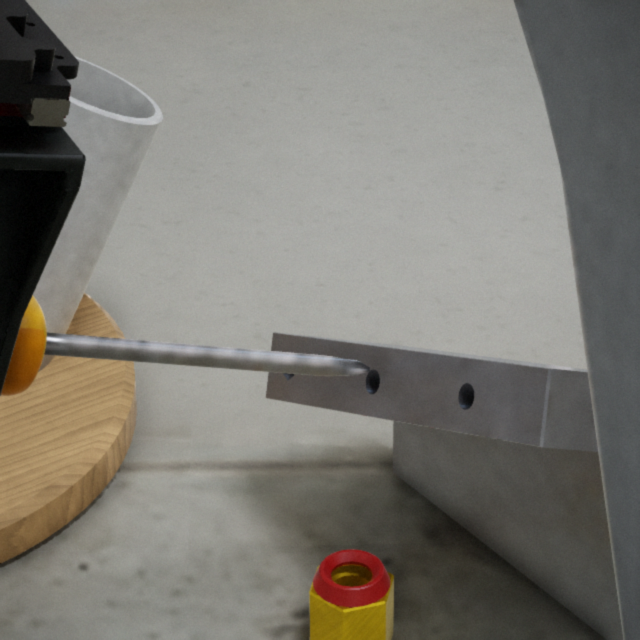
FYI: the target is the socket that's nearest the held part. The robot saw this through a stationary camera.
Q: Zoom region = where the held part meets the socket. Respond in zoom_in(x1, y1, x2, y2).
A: zoom_in(300, 320, 420, 440)
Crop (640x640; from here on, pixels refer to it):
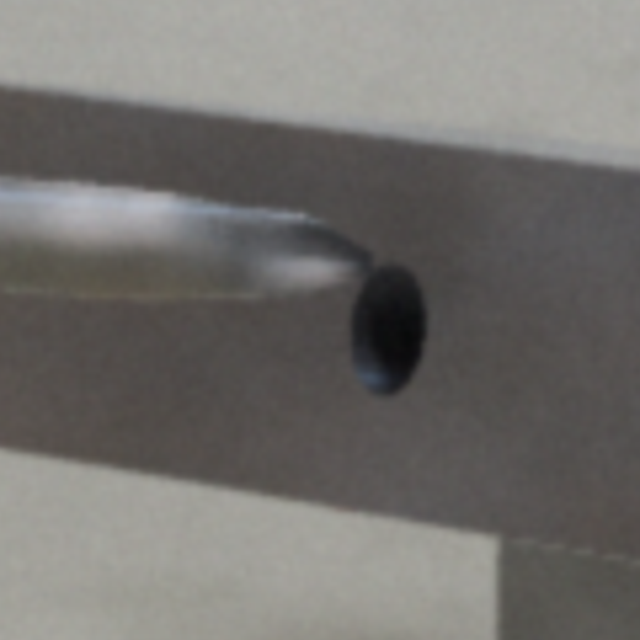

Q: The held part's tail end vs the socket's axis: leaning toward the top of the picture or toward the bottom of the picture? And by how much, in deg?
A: 1 degree down

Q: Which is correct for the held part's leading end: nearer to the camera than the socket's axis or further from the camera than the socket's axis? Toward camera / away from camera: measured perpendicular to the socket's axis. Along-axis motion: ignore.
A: nearer

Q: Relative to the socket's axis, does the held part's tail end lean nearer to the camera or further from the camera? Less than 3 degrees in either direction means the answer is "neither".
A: neither
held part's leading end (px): (370, 264)
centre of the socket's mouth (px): (387, 330)
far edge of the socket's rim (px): (350, 326)
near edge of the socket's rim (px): (425, 334)
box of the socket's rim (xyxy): [350, 263, 425, 396]
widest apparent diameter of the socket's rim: 134 px
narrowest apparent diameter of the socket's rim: 74 px
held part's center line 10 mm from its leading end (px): (206, 250)
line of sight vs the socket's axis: 56 degrees
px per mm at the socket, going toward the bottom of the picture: 19.2
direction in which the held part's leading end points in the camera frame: [0.85, 0.08, 0.51]
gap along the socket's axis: 2.7 mm
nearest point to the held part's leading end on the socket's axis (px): (344, 326)
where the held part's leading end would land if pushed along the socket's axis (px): (413, 268)
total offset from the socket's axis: 3.8 mm
